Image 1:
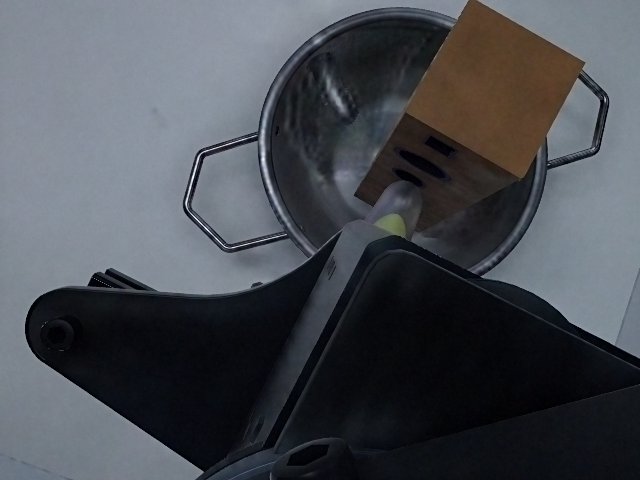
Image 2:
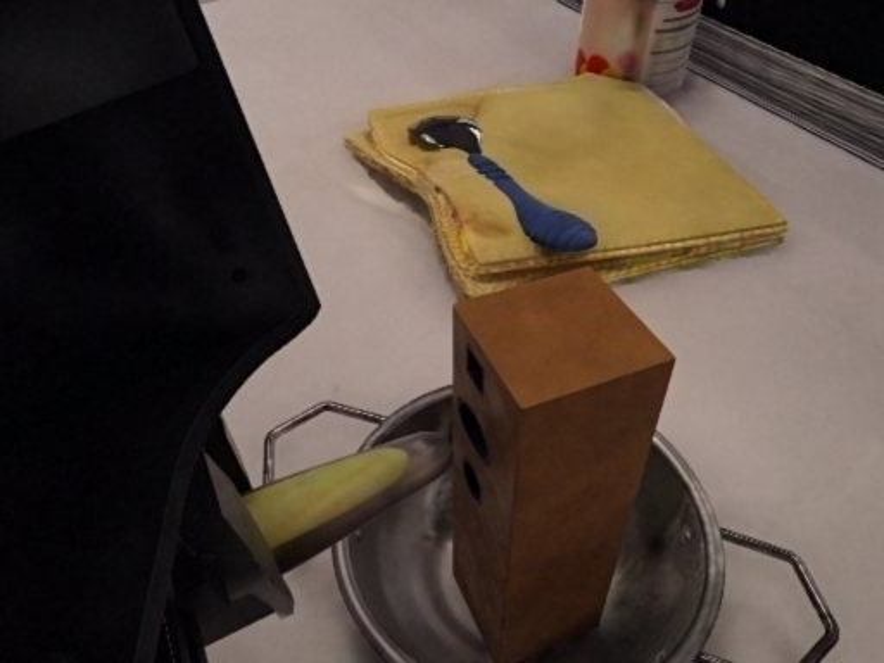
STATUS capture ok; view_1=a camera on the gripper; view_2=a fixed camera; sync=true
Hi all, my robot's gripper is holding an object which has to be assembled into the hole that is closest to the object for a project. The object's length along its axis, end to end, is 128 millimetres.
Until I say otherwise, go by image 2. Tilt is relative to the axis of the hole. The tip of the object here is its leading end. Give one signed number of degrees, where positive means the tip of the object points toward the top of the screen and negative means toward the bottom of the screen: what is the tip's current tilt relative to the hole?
5
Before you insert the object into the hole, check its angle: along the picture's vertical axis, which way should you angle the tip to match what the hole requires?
Down
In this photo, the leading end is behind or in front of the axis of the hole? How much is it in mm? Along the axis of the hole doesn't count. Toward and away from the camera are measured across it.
1.6 mm behind
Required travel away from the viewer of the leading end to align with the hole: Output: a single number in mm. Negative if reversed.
-1.6
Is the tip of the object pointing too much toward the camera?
Yes
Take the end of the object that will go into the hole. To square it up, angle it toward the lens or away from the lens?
Away from the lens
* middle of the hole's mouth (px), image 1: (422, 164)
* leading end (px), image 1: (412, 182)
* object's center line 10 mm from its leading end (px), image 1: (393, 216)
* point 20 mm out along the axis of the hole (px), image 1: (384, 231)
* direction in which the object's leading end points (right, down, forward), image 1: [0.47, -0.88, 0.01]
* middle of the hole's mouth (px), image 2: (473, 430)
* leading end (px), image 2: (451, 444)
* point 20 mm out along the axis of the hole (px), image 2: (380, 461)
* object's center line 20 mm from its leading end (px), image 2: (360, 484)
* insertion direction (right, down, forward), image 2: [0.92, -0.27, 0.28]
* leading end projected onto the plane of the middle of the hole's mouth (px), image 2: (473, 437)
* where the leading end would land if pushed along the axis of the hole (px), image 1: (421, 166)
